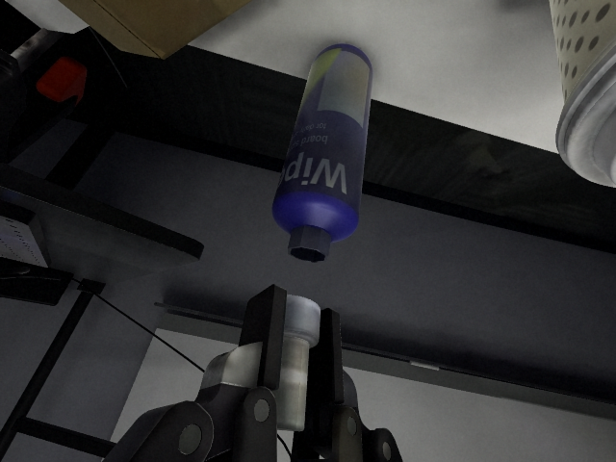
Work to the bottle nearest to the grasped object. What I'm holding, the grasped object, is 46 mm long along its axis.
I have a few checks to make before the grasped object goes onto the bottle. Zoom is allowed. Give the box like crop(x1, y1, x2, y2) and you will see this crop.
crop(160, 172, 450, 462)
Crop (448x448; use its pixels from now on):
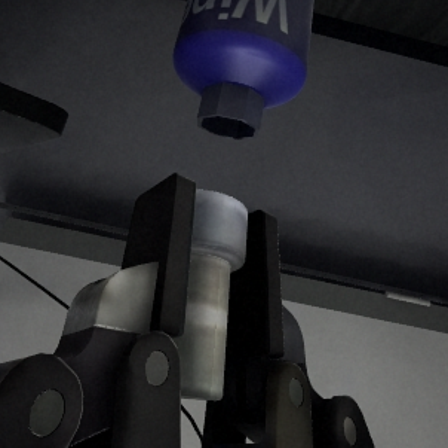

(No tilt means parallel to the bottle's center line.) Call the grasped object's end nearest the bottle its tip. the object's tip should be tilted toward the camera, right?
yes

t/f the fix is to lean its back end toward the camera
false

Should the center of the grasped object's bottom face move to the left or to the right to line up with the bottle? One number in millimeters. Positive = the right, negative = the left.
3

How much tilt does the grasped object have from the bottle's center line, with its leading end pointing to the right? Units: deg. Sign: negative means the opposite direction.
-5

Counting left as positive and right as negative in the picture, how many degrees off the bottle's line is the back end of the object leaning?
-5°

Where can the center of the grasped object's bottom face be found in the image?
[201, 210]

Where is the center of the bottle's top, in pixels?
[227, 127]

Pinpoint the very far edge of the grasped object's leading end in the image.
[199, 227]

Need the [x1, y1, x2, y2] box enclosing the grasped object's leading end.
[156, 188, 247, 227]

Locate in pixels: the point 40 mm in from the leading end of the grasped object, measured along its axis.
[184, 367]

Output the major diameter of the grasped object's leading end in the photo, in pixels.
92 px

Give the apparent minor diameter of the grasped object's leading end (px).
38 px

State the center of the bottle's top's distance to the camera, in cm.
13.3 cm

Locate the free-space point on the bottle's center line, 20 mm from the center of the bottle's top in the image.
[216, 184]

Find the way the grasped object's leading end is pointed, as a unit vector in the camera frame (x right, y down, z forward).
[0.06, -0.75, 0.65]

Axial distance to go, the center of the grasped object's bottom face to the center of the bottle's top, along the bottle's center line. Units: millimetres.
29 mm

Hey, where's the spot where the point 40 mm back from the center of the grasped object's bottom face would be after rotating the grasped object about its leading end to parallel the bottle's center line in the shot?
[170, 362]

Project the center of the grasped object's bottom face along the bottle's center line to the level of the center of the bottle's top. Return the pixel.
[219, 124]

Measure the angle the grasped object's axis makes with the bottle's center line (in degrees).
17 degrees
